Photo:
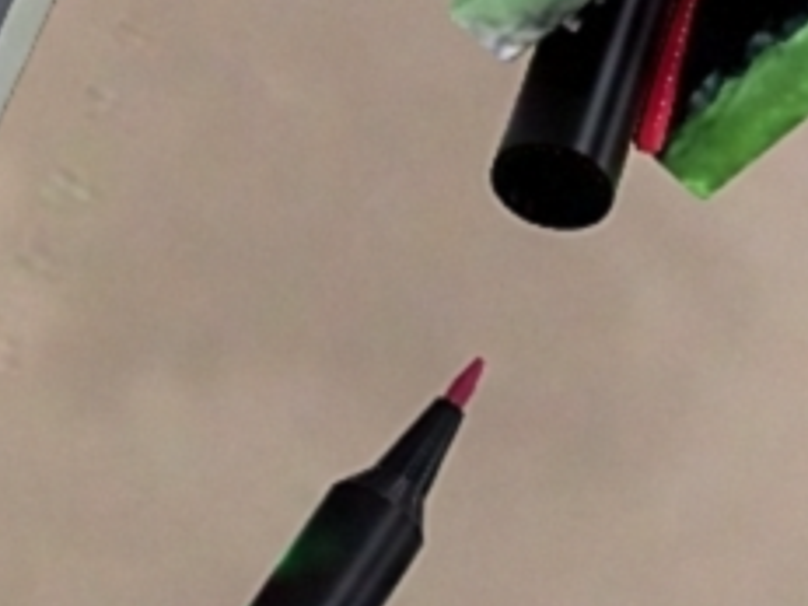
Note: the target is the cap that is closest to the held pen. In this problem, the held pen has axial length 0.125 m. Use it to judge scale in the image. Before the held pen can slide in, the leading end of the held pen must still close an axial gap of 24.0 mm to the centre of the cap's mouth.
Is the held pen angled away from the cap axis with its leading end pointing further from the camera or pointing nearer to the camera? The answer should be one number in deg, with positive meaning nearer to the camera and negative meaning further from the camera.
+12
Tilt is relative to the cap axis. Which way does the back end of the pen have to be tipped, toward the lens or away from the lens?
Toward the lens
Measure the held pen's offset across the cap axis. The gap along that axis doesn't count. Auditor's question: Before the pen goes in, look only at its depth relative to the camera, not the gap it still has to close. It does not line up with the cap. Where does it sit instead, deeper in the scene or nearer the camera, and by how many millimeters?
Nearer the camera, 5.7 mm
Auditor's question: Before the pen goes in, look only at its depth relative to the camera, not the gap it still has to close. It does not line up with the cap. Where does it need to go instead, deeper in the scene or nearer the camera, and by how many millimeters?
Deeper in the scene, 5.7 mm
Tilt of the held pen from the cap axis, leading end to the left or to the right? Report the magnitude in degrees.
14° right
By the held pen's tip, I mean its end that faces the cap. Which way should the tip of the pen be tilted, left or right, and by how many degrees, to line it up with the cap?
Left, 14 degrees
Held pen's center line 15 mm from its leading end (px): (383, 506)
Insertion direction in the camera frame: [0.31, -0.79, 0.53]
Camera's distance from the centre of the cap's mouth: 25.1 cm
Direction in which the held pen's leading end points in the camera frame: [0.54, -0.78, 0.32]
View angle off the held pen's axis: 65°
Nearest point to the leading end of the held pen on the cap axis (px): (479, 403)
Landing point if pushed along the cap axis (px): (555, 140)
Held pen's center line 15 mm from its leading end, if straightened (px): (432, 507)
